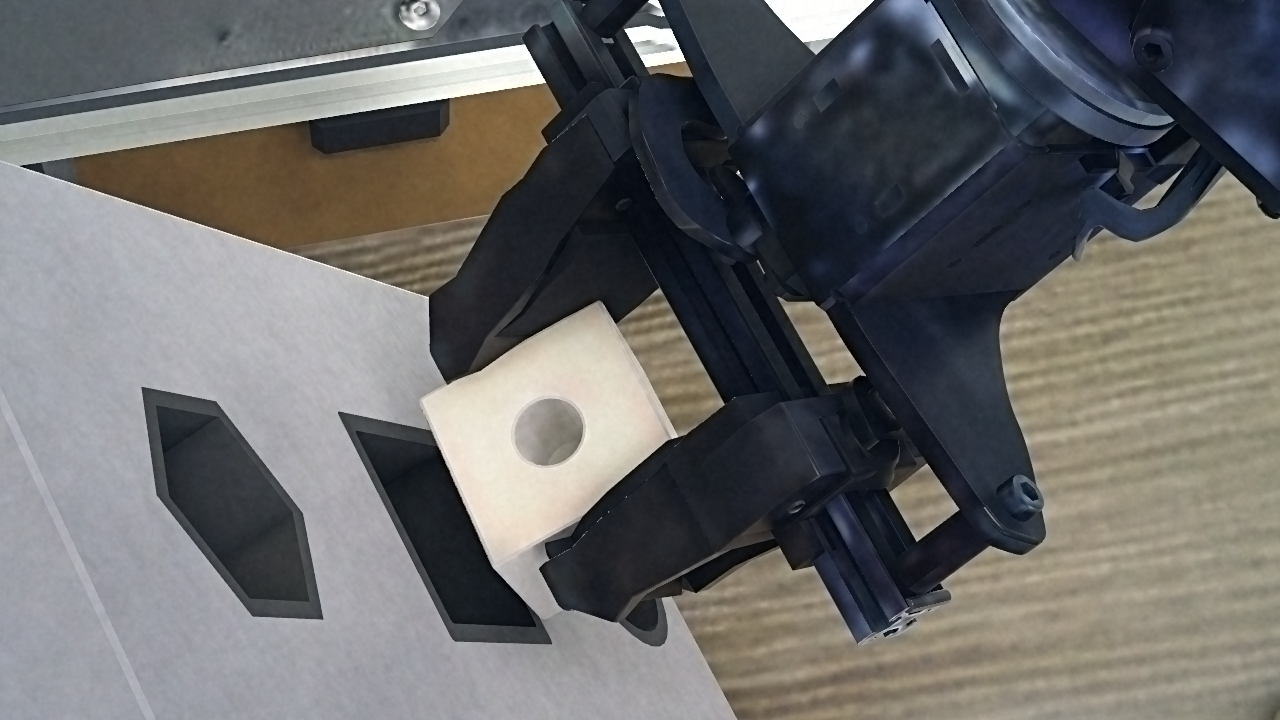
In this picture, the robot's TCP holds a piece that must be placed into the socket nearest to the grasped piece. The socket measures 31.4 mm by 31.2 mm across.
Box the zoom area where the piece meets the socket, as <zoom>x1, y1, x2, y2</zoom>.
<zoom>270, 230, 760, 720</zoom>
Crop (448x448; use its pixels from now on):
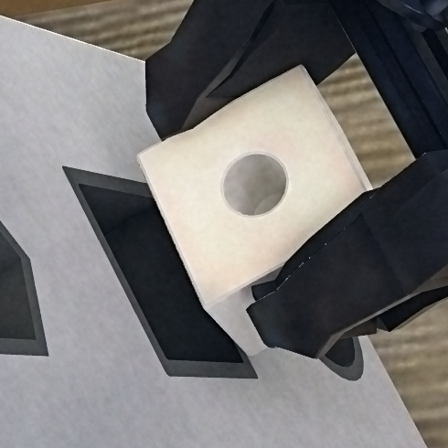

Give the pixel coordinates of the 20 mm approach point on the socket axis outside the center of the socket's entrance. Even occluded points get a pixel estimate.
[265, 210]

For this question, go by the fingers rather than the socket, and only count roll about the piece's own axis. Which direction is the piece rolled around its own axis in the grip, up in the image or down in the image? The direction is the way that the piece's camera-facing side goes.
up

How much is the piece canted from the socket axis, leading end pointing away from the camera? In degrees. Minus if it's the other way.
-12

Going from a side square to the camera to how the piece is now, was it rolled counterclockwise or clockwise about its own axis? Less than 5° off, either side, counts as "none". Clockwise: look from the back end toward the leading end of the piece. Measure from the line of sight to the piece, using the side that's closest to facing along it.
clockwise

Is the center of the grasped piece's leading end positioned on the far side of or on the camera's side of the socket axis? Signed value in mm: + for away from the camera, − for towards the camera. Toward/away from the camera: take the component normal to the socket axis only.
0

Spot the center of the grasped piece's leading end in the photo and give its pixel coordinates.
[190, 259]

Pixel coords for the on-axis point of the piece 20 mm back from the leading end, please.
[302, 199]

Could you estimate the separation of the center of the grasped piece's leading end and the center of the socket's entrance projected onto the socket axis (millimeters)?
5

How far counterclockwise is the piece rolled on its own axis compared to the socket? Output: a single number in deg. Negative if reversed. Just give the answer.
-8

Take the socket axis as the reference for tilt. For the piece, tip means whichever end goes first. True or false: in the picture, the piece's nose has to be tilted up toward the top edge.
False

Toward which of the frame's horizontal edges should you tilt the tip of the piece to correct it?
Toward the bottom edge

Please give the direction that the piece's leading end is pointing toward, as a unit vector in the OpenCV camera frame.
[-0.88, 0.47, 0.02]

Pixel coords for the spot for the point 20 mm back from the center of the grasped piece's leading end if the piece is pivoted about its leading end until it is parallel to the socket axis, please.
[293, 194]

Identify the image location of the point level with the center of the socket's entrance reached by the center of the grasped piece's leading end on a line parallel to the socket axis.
[163, 276]
